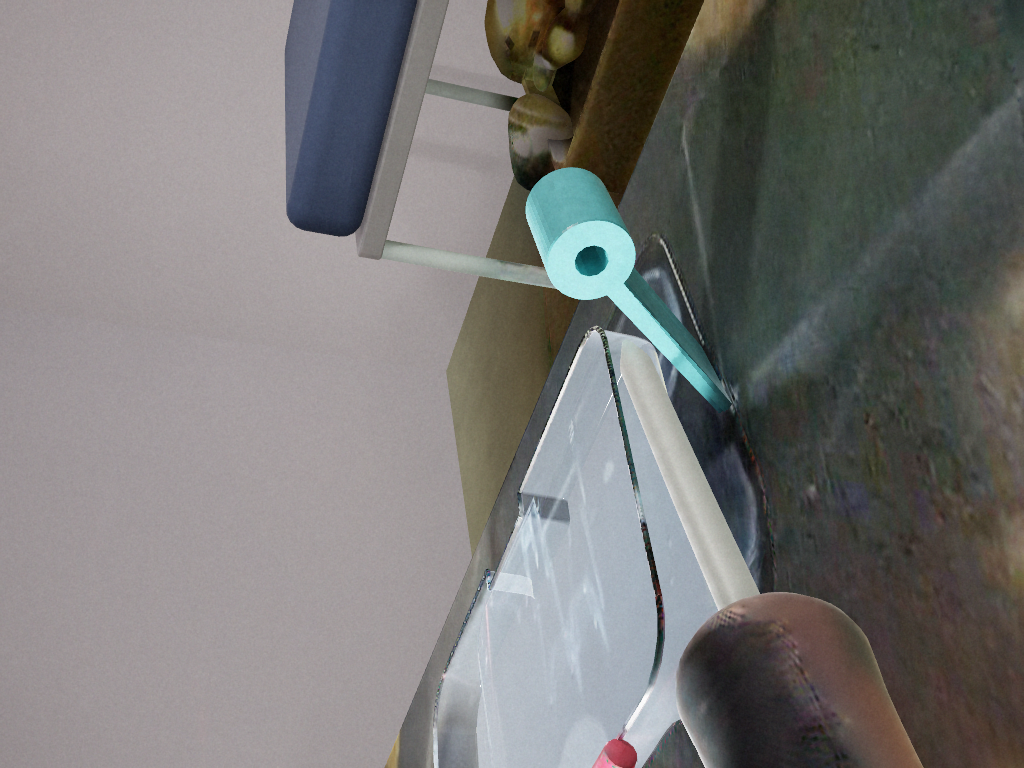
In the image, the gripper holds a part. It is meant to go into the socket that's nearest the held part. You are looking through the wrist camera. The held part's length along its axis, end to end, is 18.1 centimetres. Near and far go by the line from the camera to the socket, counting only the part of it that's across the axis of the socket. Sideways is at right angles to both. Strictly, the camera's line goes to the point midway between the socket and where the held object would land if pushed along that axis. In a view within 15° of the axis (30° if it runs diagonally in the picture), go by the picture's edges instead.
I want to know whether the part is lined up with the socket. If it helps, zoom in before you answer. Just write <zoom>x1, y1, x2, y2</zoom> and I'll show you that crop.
<zoom>510, 170, 800, 460</zoom>
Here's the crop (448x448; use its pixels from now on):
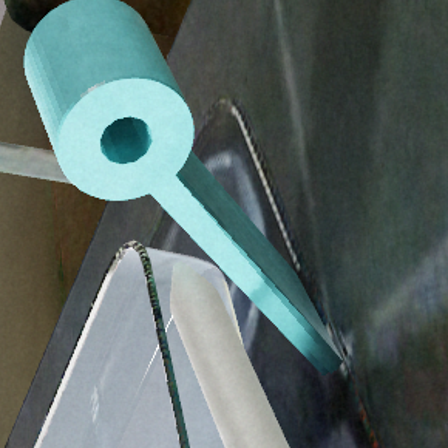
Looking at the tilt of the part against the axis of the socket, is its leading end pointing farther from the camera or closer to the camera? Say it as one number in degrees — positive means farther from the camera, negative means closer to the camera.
5
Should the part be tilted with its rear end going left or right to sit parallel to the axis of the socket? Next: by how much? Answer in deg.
right, 1 degree
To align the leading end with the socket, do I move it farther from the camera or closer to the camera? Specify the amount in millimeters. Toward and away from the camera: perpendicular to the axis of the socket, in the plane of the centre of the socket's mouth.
0 mm
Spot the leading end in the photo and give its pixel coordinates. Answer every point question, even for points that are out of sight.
(180, 267)
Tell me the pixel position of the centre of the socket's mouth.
(126, 140)
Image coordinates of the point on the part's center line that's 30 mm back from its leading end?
(241, 414)
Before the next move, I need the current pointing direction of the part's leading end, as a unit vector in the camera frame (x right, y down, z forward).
[-0.12, -0.51, 0.85]
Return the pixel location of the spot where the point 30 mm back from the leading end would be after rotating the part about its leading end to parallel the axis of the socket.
(253, 433)
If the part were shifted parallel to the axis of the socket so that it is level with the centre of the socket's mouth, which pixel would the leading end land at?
(123, 139)
